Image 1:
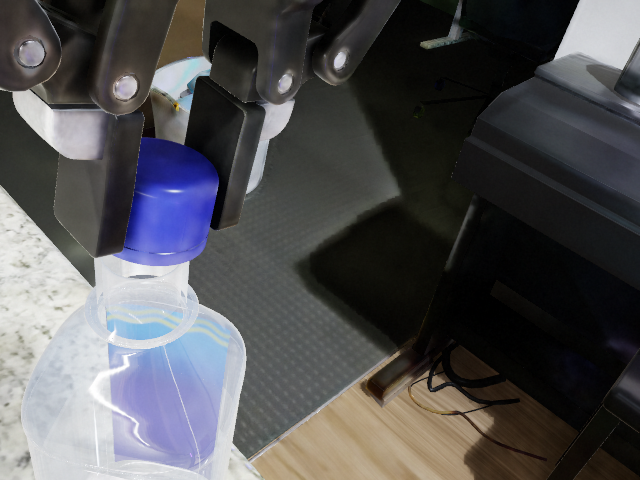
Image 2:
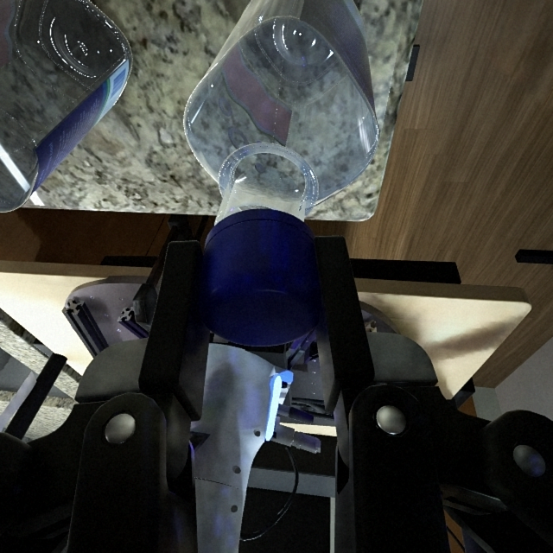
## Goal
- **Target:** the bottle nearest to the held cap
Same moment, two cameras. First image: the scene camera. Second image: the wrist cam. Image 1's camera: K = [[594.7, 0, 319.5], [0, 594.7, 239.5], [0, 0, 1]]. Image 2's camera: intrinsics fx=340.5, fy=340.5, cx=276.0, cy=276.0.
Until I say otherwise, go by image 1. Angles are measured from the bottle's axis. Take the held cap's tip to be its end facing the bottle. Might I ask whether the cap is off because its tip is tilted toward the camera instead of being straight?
Yes

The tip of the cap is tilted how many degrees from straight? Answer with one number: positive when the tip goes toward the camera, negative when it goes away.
+5°

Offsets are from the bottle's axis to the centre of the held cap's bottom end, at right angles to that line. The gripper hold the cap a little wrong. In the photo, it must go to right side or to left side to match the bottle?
Left side

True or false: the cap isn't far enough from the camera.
False

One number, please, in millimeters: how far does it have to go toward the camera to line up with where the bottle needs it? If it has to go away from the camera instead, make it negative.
+0.9 mm

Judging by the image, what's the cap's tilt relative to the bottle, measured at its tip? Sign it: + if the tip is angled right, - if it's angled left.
-7°

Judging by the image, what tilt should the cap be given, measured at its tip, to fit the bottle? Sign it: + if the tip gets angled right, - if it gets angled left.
7°

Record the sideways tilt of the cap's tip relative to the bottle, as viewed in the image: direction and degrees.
Left, 7°
